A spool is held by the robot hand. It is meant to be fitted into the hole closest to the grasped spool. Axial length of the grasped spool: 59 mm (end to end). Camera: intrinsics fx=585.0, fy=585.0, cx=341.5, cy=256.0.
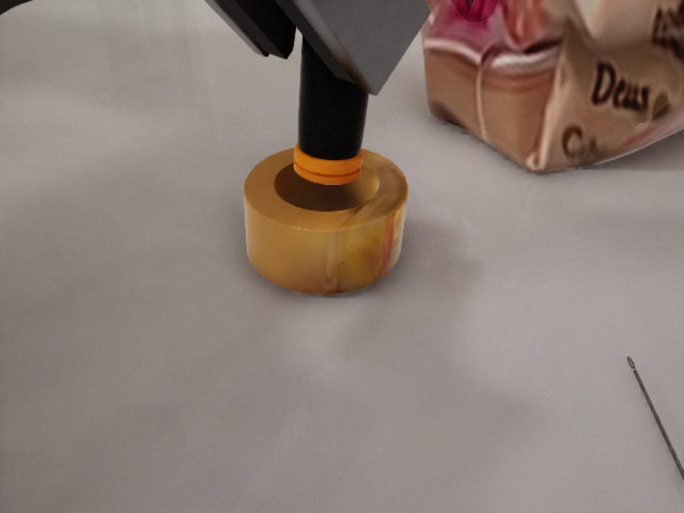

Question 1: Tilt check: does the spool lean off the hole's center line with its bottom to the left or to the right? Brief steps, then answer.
Bottom at (327, 170)
20 mm back along its center line: (334, 94)
If it were straight, that would be at (329, 96)
The difference has a component of 4.6 px to the right
At about 4.15 px/mm, that's 4.6 / 4.15 = 1.1 mm
Its top leans asin(1.1 / 20) = 3° that way, so its bottom points to the left
Answer: left

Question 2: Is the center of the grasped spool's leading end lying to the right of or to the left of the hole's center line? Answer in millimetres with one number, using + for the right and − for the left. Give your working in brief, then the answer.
Bottom at (327, 170), hole at (326, 182)
Gap along the axis ≈ 3.8 mm
Pushed straight in, it lands at (327, 182)
Its miss has a component of 0.6 px to the right
Scale that way ≈ 3.77 px/mm
Offset = 0.6 / 3.77 = 0.2 mm
Answer: 0.2

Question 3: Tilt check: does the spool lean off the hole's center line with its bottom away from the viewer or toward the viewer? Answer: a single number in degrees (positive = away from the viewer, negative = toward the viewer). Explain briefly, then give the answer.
If it were straight, the spool would be seen about 61° from end-on
It's seen about 65° from end-on
Its top leans 65 - 61 = 4° away from the viewer, so its bottom points toward the viewer
Answer: -4
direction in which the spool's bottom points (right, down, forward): [-0.09, 0.83, 0.55]
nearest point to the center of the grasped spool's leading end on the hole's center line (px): (326, 169)
